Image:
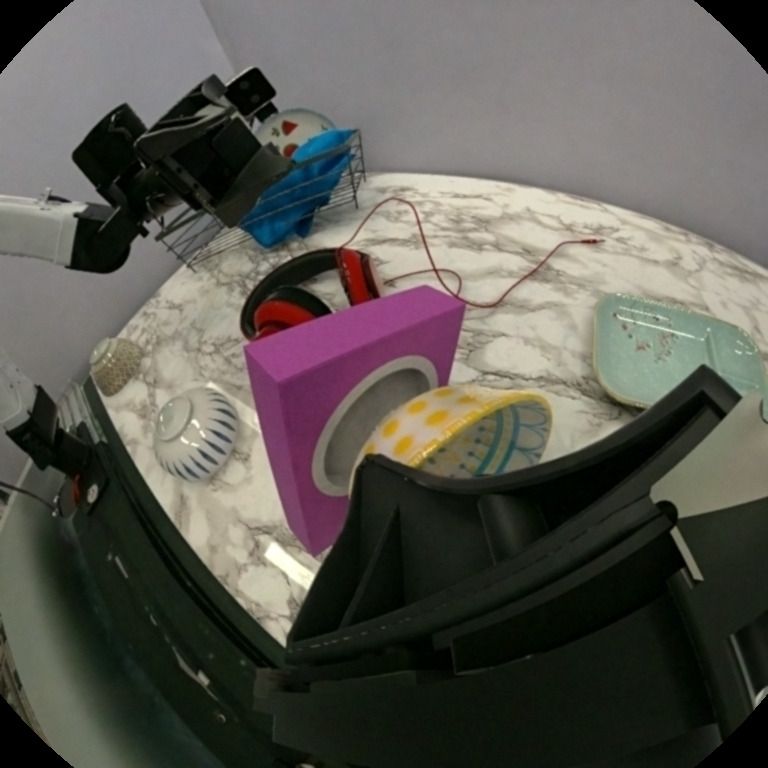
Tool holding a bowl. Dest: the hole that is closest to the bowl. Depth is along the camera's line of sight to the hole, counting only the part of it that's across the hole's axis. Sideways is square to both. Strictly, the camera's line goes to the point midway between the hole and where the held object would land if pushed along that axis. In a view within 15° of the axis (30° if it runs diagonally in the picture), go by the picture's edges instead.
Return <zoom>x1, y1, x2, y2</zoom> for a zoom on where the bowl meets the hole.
<zoom>300, 330, 540, 570</zoom>
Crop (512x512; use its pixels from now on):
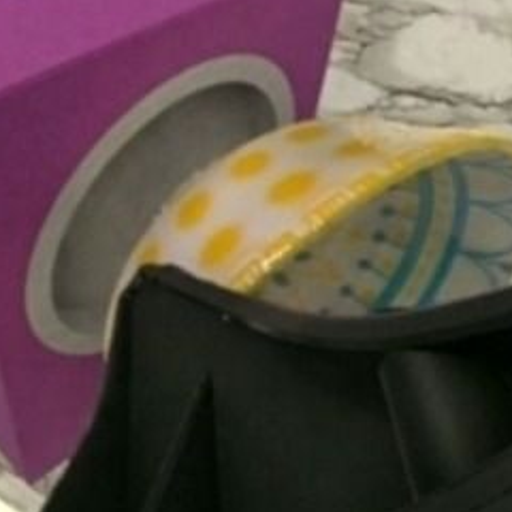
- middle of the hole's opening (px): (175, 217)
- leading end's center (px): (227, 226)
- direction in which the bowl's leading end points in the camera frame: [-0.51, -0.52, 0.69]
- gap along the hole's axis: 6.0 mm
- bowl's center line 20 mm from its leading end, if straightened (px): (283, 270)
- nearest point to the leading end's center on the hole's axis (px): (191, 230)
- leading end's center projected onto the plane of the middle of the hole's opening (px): (211, 214)
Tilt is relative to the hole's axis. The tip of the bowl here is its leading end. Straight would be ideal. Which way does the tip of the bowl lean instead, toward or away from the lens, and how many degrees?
Away from the lens, 10.9°
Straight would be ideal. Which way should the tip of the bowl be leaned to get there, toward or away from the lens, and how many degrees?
Toward the lens, 10.9°
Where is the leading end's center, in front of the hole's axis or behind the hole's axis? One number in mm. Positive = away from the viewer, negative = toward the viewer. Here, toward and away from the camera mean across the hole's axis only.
15.3
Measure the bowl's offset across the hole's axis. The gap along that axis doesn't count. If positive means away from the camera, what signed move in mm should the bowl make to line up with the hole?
-15.3 mm
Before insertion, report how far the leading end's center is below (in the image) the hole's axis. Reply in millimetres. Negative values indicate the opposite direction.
-6.6
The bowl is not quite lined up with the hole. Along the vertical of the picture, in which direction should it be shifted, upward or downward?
Downward
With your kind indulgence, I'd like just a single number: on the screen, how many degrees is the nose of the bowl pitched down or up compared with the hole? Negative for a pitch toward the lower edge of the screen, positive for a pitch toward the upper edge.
+8.2°
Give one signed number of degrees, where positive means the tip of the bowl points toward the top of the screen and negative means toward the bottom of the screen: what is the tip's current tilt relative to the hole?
8.2
